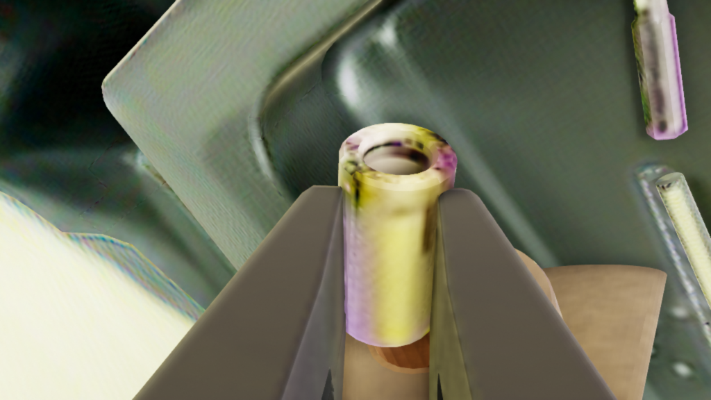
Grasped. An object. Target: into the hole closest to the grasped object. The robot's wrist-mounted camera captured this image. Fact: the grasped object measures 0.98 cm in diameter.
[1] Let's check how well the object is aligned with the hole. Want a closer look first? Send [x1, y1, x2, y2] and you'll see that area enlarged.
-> [140, 30, 510, 400]
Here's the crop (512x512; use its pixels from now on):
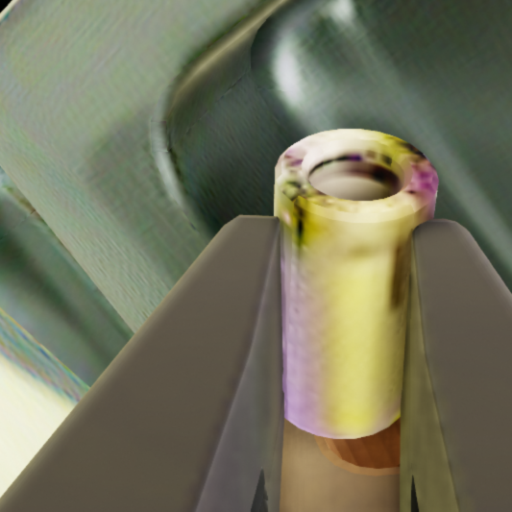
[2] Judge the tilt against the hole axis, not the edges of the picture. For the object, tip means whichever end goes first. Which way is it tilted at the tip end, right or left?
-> left
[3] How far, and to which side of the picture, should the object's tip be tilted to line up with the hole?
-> 22° to the right
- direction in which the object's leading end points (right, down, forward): [-0.03, 0.79, 0.61]
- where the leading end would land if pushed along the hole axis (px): (358, 427)
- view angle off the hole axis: 48°
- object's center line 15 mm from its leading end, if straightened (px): (255, 225)
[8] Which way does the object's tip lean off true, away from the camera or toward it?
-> Away
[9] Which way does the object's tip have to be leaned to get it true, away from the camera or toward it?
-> Toward
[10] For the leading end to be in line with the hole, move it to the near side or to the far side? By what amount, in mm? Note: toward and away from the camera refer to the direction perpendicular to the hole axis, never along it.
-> far side, 0.5 mm
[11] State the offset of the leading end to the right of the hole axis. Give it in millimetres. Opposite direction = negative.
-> -3.6
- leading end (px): (339, 390)
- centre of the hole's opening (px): (400, 401)
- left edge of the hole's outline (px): (323, 439)
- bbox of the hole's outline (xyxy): [321, 341, 484, 468]
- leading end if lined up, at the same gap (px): (382, 363)
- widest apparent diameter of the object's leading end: 140 px
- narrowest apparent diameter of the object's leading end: 100 px
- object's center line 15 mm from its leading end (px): (352, 219)
